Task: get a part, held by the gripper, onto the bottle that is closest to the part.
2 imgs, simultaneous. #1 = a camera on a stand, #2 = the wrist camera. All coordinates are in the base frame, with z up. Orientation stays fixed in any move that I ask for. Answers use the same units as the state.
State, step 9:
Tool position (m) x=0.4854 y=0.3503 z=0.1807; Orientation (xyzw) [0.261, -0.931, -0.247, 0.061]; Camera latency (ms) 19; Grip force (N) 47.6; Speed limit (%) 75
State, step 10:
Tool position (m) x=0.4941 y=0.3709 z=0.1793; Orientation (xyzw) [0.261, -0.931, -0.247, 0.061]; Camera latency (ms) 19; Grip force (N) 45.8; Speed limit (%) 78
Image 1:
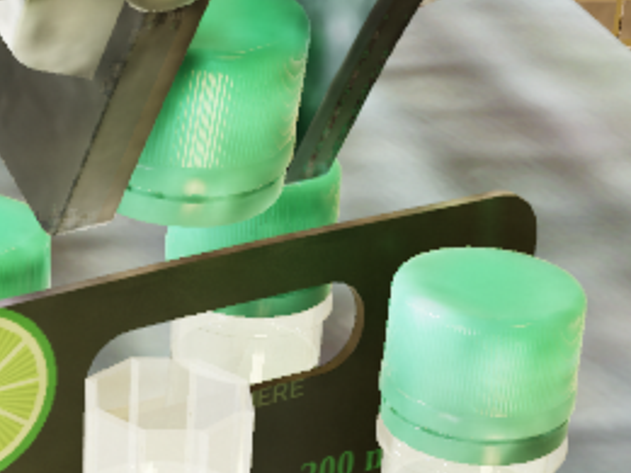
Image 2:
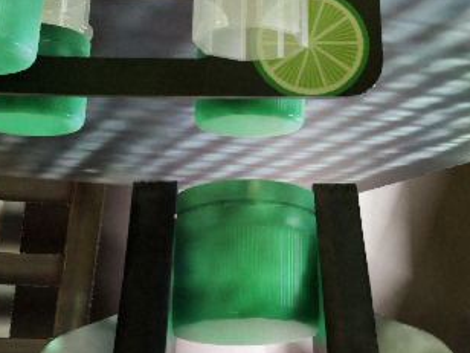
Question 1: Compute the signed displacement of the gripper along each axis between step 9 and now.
x=0.0087 y=0.0206 z=-0.0014
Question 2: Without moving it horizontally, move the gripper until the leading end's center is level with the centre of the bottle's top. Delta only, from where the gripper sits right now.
x=0.0000 y=0.0000 z=-0.0279
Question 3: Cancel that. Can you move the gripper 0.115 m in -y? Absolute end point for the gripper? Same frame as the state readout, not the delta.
x=0.4941 y=0.2559 z=0.1793
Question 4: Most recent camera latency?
19 ms
